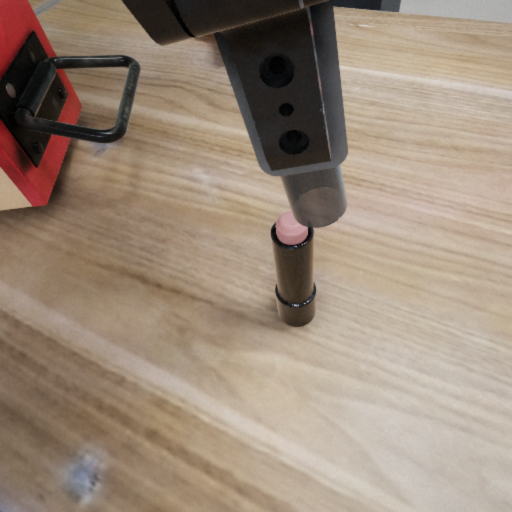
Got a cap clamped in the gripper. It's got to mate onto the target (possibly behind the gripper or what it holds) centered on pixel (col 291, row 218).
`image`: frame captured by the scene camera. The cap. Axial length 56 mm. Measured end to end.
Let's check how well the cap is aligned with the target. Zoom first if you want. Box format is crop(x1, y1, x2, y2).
crop(250, 120, 390, 260)
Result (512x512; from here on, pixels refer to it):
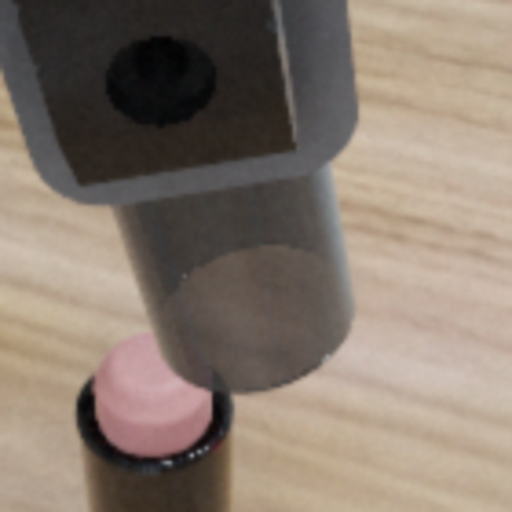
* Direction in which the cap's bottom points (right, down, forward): [0.30, 0.57, 0.76]
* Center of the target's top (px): [151, 361]
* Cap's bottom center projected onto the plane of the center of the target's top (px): [252, 353]
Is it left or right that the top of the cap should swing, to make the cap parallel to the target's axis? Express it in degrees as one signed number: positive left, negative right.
-11
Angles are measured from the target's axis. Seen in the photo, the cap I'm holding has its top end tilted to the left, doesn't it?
Yes
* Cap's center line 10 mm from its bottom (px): [234, 239]
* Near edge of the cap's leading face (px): [257, 393]
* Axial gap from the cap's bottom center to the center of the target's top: 5.1 mm
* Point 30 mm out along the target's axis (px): [136, 108]
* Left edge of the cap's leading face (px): [155, 332]
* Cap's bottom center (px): [253, 316]
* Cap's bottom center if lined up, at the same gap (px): [149, 324]
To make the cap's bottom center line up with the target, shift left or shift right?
Left
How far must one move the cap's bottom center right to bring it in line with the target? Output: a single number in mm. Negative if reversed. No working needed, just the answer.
-9.7
